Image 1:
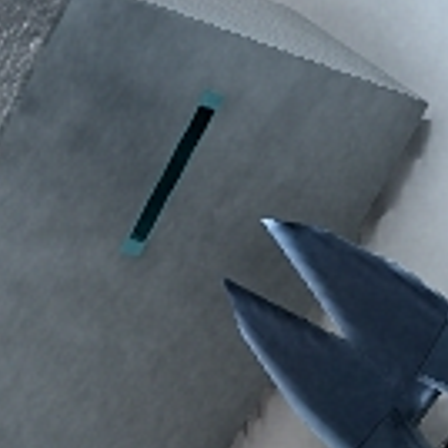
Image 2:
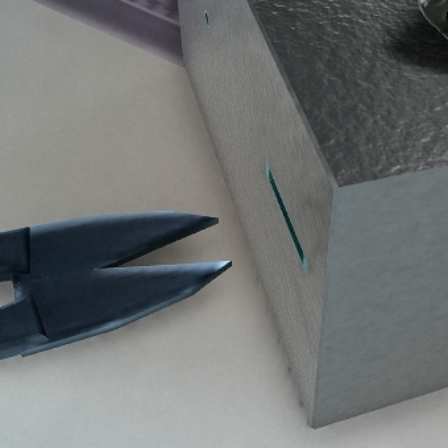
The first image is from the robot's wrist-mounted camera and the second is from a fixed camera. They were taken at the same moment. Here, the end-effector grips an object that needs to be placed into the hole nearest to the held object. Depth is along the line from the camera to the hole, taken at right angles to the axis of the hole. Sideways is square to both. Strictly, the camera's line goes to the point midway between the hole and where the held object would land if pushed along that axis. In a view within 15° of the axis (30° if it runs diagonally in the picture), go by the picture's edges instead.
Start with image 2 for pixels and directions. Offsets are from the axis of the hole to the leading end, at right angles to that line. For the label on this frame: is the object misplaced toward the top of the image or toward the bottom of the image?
Bottom

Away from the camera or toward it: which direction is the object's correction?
Toward the camera.
